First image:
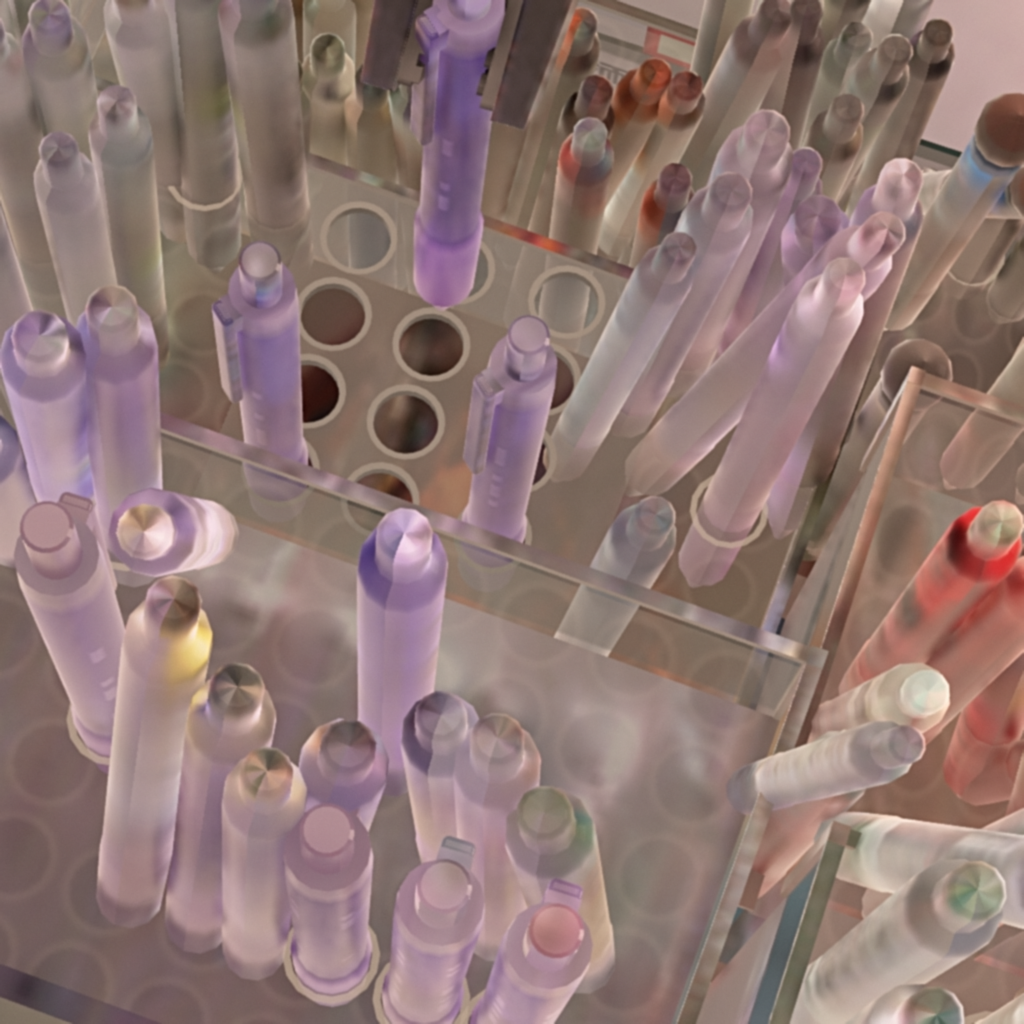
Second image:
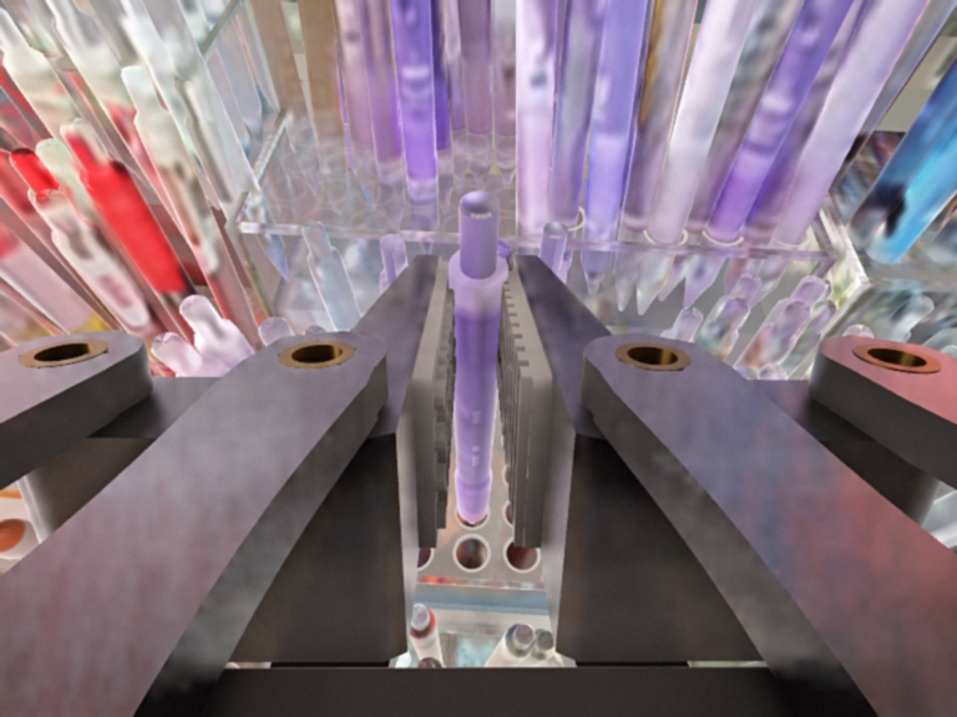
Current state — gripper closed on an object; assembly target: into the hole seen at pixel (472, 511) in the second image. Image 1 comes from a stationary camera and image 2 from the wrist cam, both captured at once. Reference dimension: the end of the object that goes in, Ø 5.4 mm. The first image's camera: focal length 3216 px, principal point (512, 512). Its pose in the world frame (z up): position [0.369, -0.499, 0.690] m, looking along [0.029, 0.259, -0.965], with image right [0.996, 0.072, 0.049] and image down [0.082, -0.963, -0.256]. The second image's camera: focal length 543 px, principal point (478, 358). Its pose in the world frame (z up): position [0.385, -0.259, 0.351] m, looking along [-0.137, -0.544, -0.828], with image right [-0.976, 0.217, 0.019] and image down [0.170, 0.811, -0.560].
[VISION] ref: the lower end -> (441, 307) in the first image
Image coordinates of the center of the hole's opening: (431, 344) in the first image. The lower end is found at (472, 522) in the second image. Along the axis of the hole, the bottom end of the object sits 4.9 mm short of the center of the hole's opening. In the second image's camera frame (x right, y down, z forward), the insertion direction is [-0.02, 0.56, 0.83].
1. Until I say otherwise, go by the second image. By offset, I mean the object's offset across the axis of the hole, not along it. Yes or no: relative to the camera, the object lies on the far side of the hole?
No
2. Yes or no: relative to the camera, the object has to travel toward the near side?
No
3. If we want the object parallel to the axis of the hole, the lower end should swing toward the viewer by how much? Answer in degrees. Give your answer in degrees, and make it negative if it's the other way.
0
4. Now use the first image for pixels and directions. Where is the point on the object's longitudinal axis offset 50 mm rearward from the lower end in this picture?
(450, 210)
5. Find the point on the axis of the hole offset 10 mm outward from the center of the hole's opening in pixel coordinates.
(432, 326)
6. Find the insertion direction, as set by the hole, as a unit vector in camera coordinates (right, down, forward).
[-0.05, 0.26, 0.97]
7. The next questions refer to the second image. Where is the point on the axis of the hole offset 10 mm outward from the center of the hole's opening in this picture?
(472, 502)
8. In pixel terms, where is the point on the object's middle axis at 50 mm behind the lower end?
(473, 467)
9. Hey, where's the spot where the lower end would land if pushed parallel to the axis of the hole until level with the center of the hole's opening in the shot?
(472, 526)
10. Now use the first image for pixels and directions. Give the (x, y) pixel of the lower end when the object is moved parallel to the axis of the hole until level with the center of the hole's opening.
(440, 316)
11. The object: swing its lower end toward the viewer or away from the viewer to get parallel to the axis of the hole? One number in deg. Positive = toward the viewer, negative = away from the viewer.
0
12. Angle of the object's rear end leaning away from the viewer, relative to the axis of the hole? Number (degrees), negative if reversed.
0
